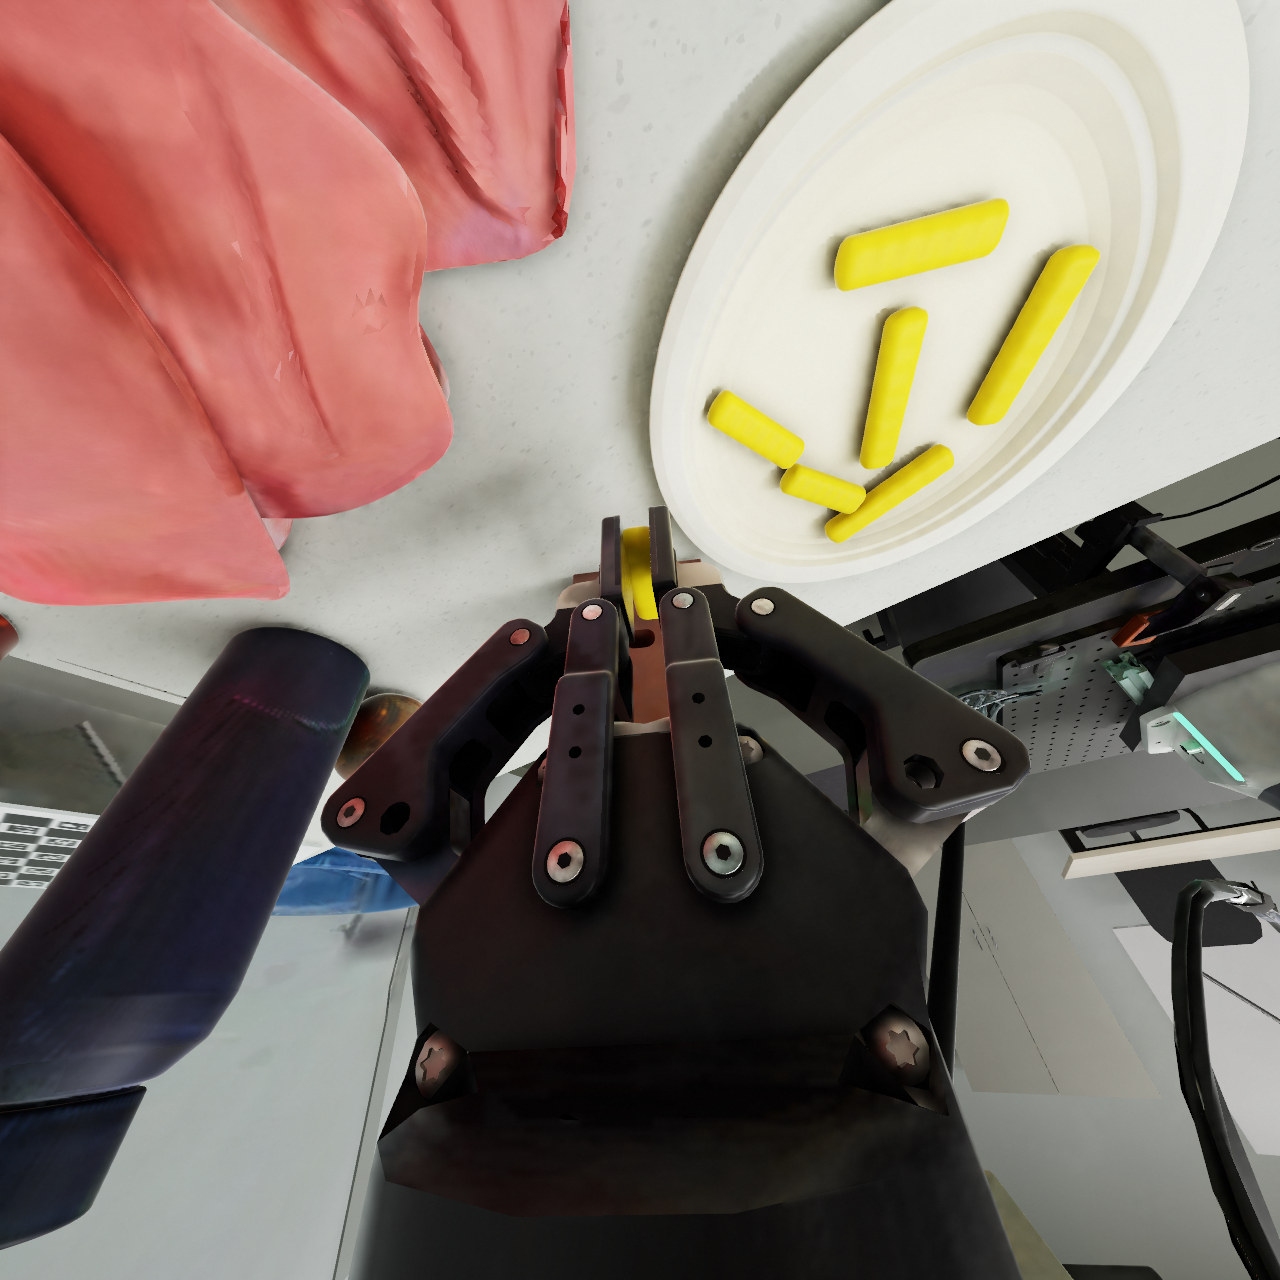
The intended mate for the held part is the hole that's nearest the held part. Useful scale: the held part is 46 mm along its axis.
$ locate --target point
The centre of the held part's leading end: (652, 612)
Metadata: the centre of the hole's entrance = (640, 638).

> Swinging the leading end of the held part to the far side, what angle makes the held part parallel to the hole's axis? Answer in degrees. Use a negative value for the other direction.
-9
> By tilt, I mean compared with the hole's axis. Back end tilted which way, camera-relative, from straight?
Toward the camera.
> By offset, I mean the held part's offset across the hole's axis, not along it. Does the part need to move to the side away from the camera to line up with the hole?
Yes
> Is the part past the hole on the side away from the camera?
No
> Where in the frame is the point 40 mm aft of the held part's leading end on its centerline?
(638, 545)
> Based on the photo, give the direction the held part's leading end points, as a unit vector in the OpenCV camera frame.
[0.14, 0.50, 0.86]
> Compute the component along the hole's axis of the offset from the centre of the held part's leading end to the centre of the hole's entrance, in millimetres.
17.4 mm
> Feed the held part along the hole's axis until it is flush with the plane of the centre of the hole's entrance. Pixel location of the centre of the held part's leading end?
(657, 638)
